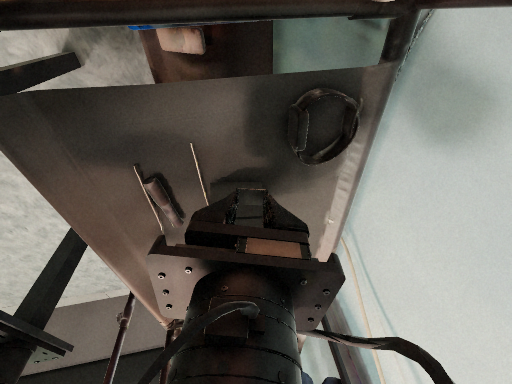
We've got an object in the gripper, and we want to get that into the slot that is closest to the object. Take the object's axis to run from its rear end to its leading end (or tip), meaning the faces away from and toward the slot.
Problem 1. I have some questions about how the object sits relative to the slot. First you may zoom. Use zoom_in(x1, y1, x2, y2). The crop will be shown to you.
zoom_in(220, 160, 320, 260)
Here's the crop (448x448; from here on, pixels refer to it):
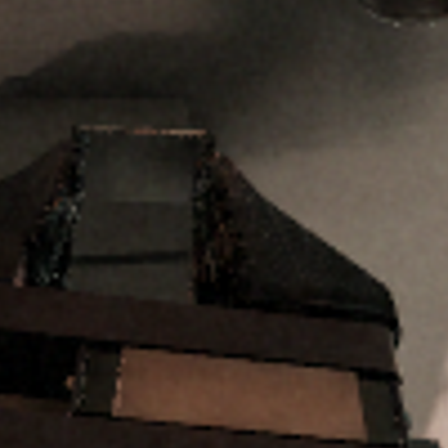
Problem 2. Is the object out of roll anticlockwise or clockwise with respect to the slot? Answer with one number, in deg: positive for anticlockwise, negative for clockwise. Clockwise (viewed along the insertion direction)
-5
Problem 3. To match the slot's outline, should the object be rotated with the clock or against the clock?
against
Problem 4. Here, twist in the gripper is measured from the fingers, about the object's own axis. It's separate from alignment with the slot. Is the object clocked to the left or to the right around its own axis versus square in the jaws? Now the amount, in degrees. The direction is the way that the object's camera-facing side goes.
7 deg right
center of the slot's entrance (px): [131, 258]
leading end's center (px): [137, 200]
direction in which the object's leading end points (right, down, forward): [-0.11, 0.78, 0.62]
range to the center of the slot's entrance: 22.4 cm
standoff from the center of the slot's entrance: 18.8 mm
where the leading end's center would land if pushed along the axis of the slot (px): [130, 259]
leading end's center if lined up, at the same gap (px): [139, 199]
